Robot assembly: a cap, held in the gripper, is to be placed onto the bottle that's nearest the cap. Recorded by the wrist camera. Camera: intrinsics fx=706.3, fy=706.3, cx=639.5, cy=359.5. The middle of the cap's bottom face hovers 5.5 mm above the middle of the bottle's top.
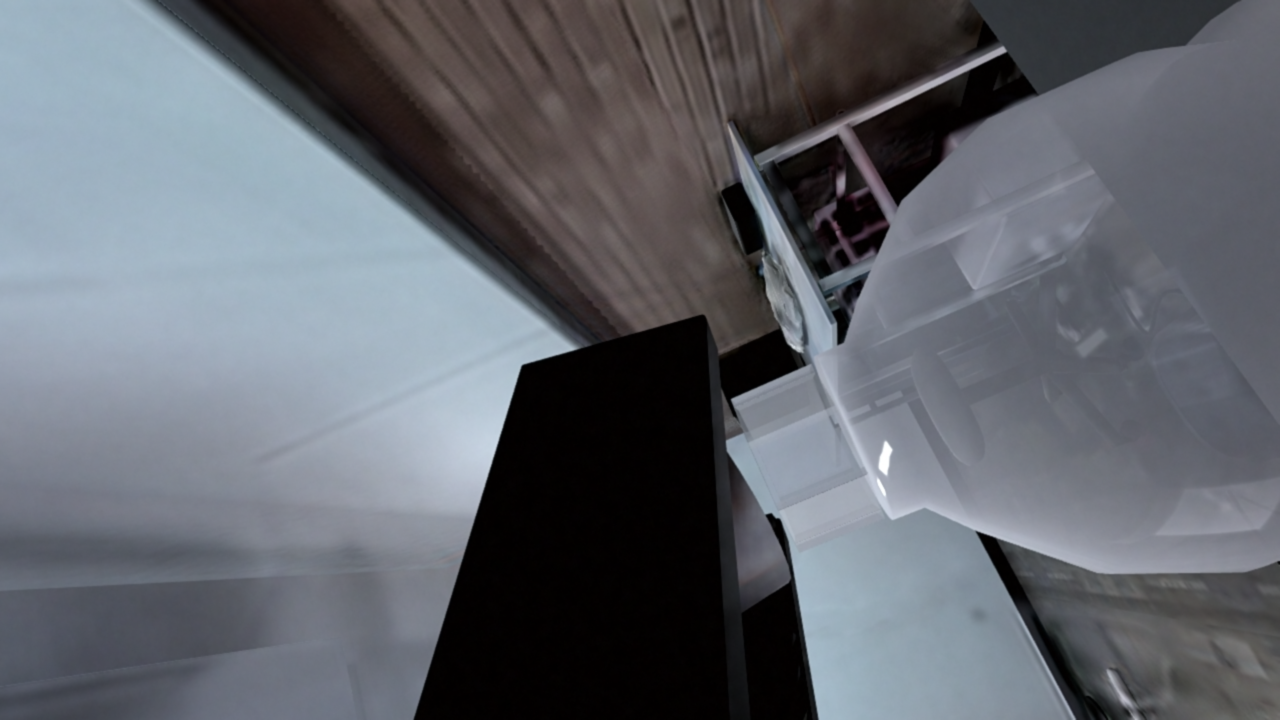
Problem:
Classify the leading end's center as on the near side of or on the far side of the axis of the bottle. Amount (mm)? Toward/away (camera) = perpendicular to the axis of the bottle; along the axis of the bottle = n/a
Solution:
Can't tell exactly from this view: somewhere between 7.0 mm to the near side and 8.0 mm to the far side. A closer look or another angle would help.
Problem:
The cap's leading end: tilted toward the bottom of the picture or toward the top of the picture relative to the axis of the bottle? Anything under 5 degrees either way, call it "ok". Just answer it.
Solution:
up
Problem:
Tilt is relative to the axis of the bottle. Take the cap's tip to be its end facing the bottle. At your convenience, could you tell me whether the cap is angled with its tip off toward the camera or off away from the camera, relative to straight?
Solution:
Away
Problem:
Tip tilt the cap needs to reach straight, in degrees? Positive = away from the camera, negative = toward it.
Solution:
-14°
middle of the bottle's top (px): (765, 472)
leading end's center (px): (730, 488)
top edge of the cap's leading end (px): (677, 399)
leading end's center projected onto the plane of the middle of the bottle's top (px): (764, 473)
